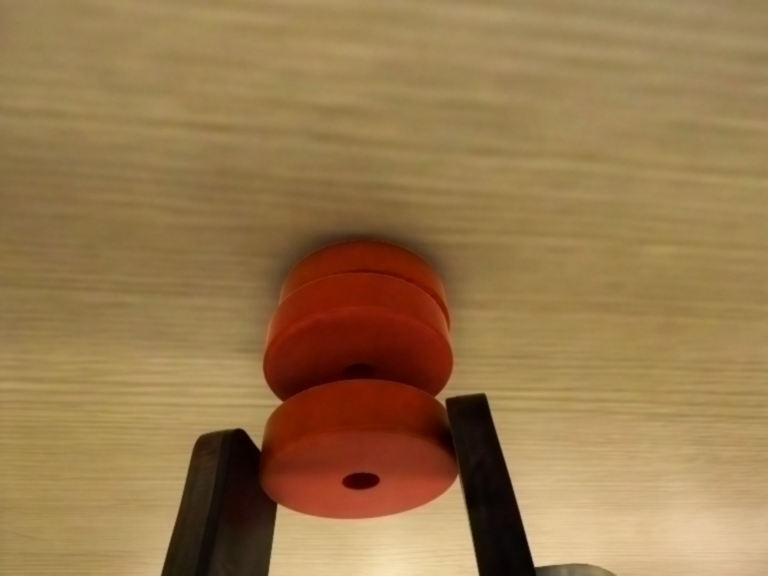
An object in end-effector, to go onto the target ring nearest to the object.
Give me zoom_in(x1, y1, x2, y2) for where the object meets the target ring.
zoom_in(220, 200, 530, 510)
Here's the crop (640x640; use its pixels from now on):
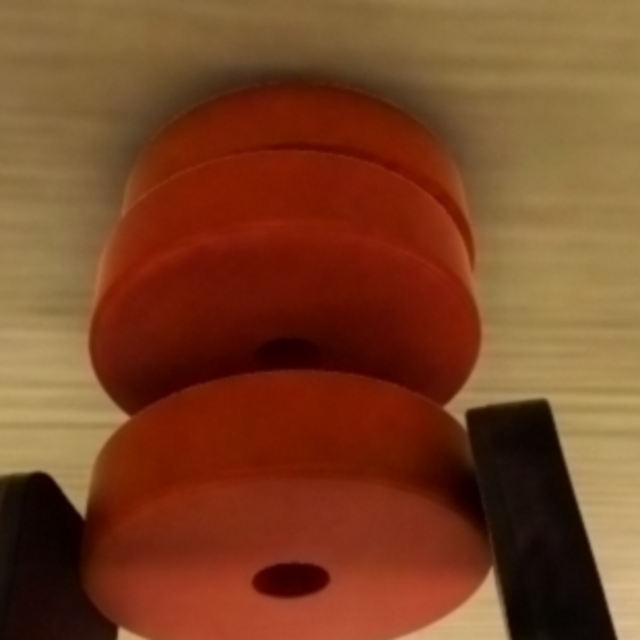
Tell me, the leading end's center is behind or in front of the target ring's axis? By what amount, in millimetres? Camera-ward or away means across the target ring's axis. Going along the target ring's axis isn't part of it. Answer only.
Behind, 9.3 mm
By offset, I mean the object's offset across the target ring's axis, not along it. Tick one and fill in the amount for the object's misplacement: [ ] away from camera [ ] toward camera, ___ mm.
Away from camera, 9.3 mm
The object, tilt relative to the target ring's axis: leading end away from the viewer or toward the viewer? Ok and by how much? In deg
0 degrees
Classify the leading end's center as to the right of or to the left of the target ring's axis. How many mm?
Left, 0.3 mm
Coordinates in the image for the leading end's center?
[287, 479]
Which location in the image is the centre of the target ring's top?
[288, 361]
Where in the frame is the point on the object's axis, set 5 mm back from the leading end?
[288, 529]
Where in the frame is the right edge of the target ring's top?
[483, 355]
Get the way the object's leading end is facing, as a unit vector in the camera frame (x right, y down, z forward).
[-0.06, -0.69, 0.72]
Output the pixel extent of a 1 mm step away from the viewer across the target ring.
6.5
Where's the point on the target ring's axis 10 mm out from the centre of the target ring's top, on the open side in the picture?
[289, 456]
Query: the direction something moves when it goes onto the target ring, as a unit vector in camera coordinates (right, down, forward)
[-0.05, -0.68, 0.73]
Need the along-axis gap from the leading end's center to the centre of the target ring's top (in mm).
6.8 mm
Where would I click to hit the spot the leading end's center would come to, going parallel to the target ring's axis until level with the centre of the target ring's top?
[286, 417]
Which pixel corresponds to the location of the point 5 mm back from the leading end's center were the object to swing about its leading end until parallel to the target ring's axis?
[288, 529]
